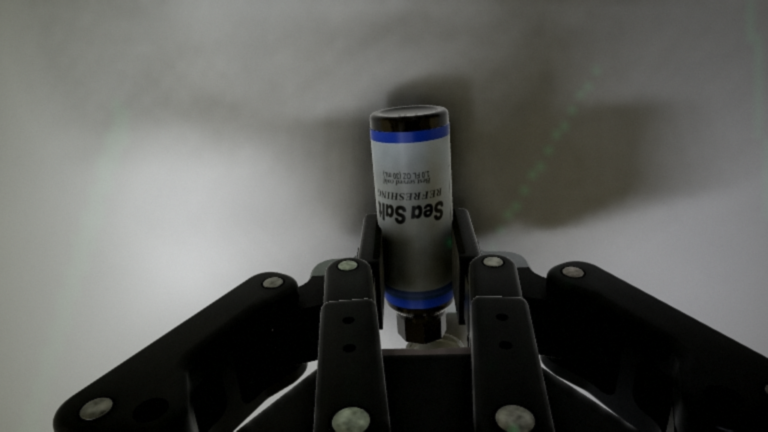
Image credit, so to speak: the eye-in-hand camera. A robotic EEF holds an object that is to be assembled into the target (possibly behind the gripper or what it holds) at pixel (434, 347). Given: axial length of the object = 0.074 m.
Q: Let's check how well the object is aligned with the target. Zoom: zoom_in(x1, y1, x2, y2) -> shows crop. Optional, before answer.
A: zoom_in(300, 162, 570, 432)
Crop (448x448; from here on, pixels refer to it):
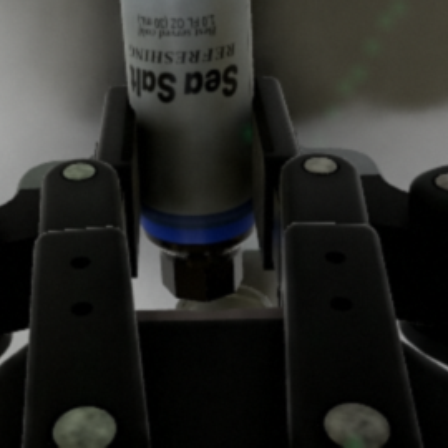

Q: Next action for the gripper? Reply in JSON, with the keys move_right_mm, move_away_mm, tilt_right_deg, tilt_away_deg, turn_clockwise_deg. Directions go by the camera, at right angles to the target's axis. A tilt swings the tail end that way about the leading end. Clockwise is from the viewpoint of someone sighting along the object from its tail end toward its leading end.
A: {"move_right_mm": 4.0, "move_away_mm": 1.9, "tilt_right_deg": 0, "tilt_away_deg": 0, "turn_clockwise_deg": 0}

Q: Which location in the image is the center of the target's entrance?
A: x=223, y=308

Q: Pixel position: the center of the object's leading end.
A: x=202, y=280

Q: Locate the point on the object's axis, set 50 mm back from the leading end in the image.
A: x=187, y=46

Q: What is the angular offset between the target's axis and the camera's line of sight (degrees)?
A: 57 degrees

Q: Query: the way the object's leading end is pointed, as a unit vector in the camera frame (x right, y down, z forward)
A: [0.08, 0.94, 0.33]

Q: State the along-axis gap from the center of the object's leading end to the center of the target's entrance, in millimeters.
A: 8.2 mm

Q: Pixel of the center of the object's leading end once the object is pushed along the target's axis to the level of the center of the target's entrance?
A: x=204, y=314

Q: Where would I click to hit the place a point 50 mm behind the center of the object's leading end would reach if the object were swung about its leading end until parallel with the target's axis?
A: x=189, y=46

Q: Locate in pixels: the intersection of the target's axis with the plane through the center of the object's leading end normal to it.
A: x=221, y=274
